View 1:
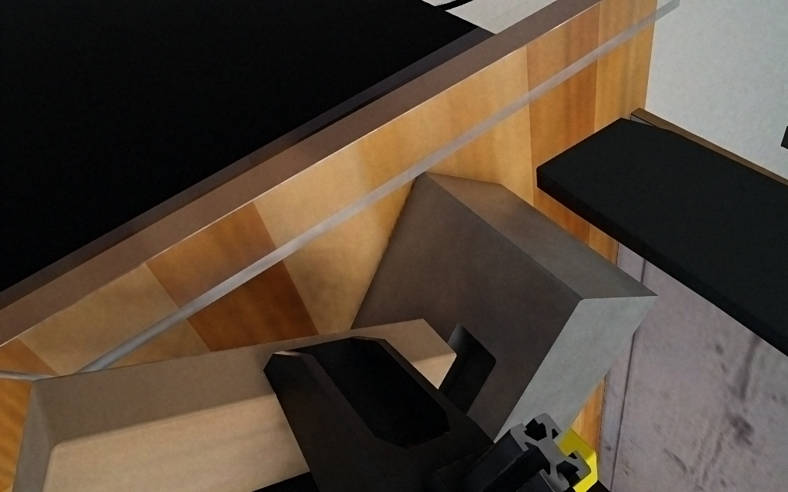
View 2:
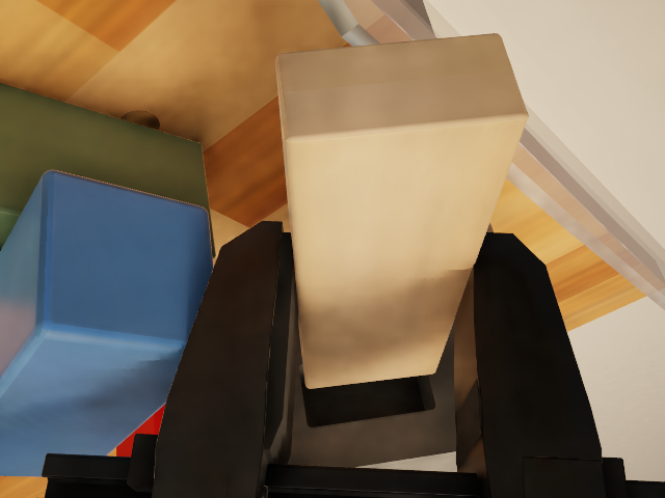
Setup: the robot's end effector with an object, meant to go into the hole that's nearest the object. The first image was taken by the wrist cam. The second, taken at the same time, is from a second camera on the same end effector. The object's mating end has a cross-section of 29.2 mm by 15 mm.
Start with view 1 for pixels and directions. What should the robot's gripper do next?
Tilt the object's tail end 2.3 deg toward the top of the picture, pivoting on its leading end. Shift the object 3.1 mm toward the bottom of the picture and 2.5 mm nearer to the camera. Then guide it straight in.

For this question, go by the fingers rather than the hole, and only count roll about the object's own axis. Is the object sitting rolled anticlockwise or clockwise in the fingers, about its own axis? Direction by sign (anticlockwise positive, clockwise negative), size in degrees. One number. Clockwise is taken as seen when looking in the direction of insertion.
9.9

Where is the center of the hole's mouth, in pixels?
(453, 384)

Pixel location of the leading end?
(417, 377)

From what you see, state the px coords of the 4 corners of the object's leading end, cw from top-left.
(423, 316), (459, 354), (412, 437), (381, 398)

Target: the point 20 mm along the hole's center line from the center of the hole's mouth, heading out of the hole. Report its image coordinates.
(398, 393)

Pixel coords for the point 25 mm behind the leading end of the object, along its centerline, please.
(342, 393)

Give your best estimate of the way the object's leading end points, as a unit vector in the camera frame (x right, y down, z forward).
[0.73, 0.00, 0.68]

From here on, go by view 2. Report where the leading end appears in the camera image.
(366, 352)

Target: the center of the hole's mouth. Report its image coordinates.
(366, 386)

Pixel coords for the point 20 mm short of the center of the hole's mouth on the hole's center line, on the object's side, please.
(371, 349)

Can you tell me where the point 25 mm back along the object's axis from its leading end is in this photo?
(371, 301)

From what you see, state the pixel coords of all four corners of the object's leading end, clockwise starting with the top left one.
(298, 330), (424, 316), (436, 374), (305, 390)

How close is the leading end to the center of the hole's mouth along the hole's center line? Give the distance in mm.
10.1 mm

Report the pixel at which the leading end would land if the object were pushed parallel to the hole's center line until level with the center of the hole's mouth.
(364, 370)

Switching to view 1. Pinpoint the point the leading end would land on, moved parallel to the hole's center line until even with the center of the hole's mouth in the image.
(444, 373)

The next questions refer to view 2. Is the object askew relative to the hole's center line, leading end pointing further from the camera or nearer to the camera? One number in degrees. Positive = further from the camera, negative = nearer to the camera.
2.1
